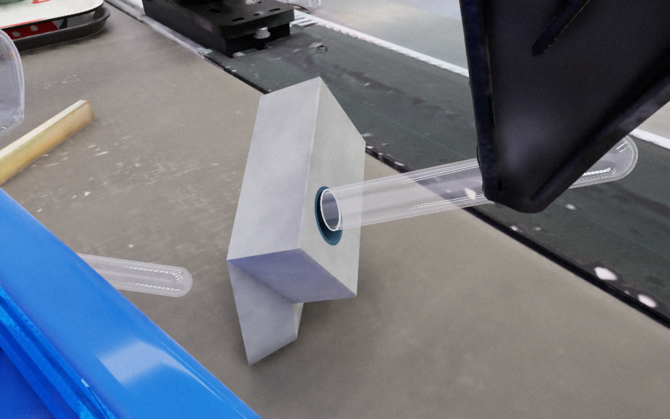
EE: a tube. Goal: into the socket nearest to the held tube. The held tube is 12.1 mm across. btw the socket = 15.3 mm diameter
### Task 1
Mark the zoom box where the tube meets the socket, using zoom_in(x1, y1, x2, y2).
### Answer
zoom_in(210, 60, 470, 320)
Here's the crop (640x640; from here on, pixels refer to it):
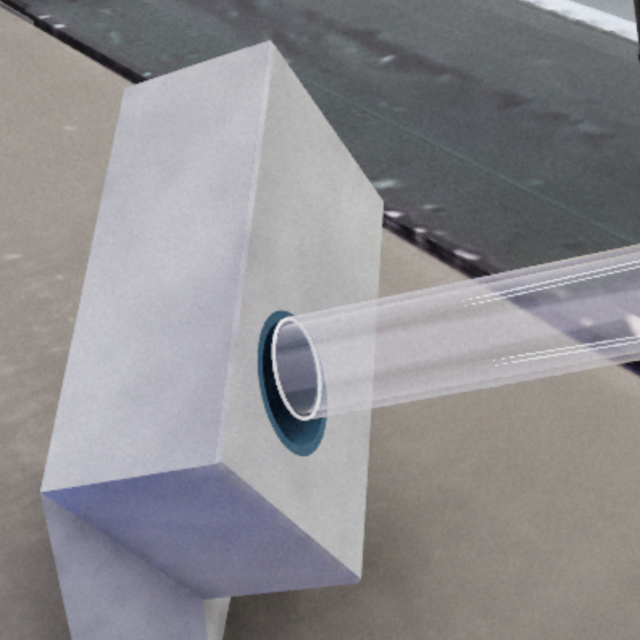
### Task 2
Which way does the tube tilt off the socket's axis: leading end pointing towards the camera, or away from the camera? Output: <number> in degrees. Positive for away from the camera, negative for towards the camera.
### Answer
-1.0
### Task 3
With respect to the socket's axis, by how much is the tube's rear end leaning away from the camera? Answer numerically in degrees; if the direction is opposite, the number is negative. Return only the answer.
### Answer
1.0
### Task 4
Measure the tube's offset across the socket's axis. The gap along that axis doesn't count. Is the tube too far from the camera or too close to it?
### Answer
Too close to the camera, by 4.4 mm.
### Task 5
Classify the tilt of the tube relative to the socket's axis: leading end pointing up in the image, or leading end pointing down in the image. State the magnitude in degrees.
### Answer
0.0°
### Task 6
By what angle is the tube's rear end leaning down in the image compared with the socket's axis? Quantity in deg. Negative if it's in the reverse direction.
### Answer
0.0
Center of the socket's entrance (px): (294, 382)
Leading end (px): (296, 369)
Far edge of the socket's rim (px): (320, 377)
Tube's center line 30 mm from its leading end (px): (549, 319)
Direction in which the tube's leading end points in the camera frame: [-0.89, 0.17, 0.41]
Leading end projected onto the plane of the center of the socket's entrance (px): (275, 373)
